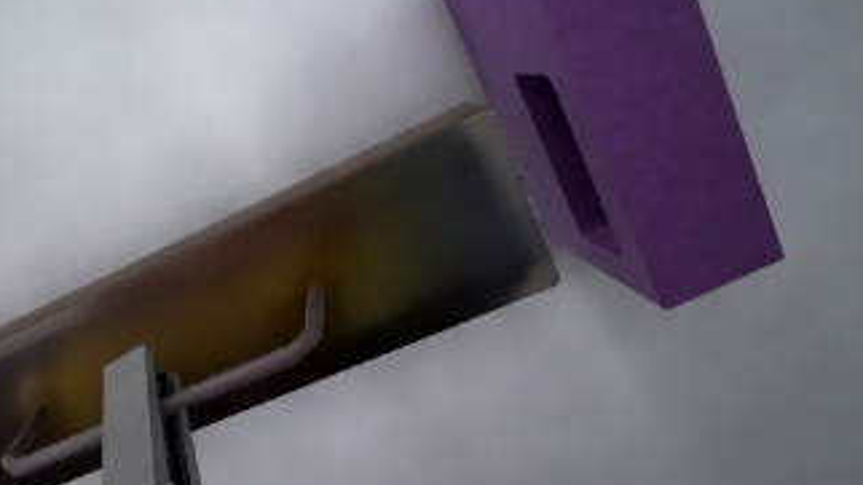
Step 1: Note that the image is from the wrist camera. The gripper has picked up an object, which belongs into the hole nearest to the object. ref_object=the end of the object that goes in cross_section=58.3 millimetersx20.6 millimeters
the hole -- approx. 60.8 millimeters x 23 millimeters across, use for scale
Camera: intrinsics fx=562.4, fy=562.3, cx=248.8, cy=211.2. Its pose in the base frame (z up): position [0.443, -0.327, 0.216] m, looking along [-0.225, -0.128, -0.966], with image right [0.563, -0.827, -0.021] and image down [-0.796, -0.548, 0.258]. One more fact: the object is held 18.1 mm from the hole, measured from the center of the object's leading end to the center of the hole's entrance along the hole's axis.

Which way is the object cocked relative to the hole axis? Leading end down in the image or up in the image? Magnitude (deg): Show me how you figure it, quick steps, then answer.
Leading end at (517, 189)
50 mm back along its center line: (361, 258)
If it were straight, that would be at (364, 264)
The difference has a component of 7.1 px up in the image
At about 3.25 px/mm, that's 7.1 / 3.25 = 2.2 mm
Its rear end leans asin(2.2 / 50) = 3° that way, so its leading end points down in the image
=> down, 3°

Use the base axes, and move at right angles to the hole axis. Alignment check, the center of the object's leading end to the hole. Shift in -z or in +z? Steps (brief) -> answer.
Move down in the image ≈ -0.1 mm, along [-0.42, -0.82, 0.38]
Move away from the camera ≈ 7.1 mm, along [-0.17, -0.34, -0.92]
z: -0.1 × 0.38 + 7.1 × -0.92 = -6.6 mm
=> -z

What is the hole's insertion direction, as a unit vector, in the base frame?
[0.89, -0.45, 0.00]

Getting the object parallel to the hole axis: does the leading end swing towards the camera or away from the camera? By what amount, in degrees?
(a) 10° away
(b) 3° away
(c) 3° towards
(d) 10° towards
b

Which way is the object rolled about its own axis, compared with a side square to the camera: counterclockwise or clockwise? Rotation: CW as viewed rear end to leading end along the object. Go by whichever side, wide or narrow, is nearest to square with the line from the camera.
clockwise

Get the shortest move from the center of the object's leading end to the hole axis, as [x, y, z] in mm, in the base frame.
[-1.2, -2.3, -6.6]

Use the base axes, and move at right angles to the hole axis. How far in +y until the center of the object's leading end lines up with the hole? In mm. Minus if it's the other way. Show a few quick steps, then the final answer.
Move down in the image ≈ -0.1 mm, along [-0.42, -0.82, 0.38]
Move away from the camera ≈ 7.1 mm, along [-0.17, -0.34, -0.92]
y: -0.1 × -0.82 + 7.1 × -0.34 = -2.3 mm
=> -2.3

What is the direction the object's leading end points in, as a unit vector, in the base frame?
[0.88, -0.47, 0.06]
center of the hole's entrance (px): (567, 164)
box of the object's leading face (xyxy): [470, 98, 565, 283]
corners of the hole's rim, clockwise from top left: (512, 73), (548, 74), (624, 259), (582, 236)
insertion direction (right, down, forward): [0.88, -0.46, -0.14]
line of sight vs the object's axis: 78°
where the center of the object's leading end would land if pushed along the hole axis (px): (575, 160)
